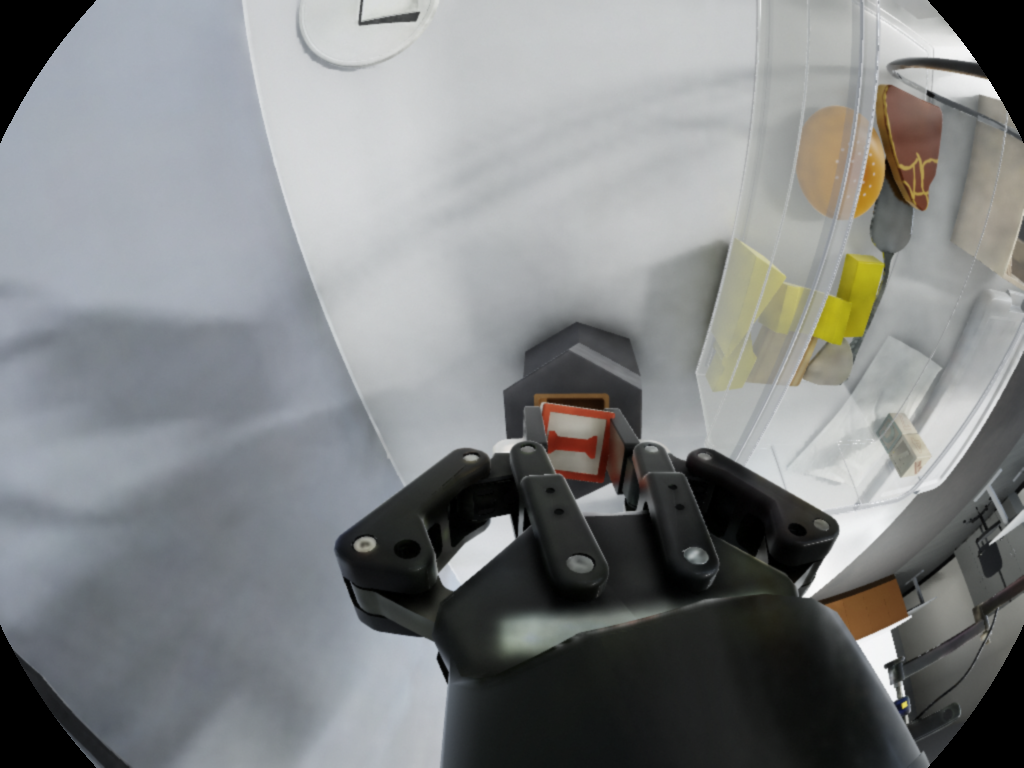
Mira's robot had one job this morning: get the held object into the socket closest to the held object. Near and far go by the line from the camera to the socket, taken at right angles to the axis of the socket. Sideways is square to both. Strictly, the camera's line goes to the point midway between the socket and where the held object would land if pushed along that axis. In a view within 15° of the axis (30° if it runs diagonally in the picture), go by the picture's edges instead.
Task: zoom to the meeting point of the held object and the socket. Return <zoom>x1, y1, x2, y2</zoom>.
<zoom>530, 360, 640, 470</zoom>
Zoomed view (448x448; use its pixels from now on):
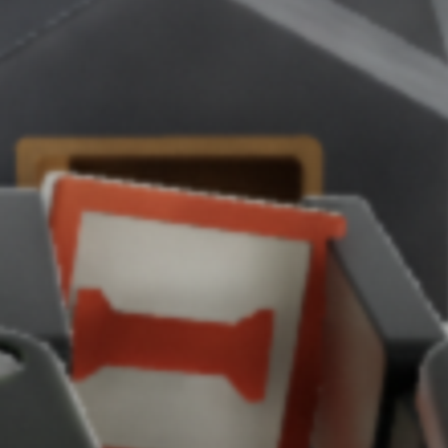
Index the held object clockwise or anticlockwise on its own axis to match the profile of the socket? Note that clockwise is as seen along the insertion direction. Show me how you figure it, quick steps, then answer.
Across its leading end, its midline runs from (131, 435) to (169, 188)
Matched to the socket, that would run from (153, 436) to (148, 187)
So it's rolled about 10° clockwise
Answer: anticlockwise
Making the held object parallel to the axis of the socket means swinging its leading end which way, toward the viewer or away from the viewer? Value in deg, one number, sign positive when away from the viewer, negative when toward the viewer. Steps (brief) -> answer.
Leading end at (151, 312)
30 mm back along its center line: (180, 336)
If it were straight, that would be at (99, 407)
The difference has a component of 92.4 px toward the viewer
At about 9.1 px/mm, that's 92.4 / 9.1 = 10.2 mm
Its back end leans asin(10.2 / 30) = 20° that way, so its leading end points away from the viewer
Answer: -20
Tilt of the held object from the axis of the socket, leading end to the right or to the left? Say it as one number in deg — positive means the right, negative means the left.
-7
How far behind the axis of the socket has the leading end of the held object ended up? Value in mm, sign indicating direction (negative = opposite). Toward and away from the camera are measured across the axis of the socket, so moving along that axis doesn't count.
0.3
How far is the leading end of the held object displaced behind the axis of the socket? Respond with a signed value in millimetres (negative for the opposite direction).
0.3
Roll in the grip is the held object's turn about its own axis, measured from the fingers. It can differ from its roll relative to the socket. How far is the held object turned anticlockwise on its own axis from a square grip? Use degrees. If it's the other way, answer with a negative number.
-7
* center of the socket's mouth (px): (169, 285)
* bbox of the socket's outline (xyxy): [31, 155, 304, 412]
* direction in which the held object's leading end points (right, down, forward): [0.04, 0.06, 1.00]
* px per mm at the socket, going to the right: 8.0
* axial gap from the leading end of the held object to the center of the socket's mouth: 10.5 mm
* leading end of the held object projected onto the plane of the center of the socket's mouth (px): (165, 285)
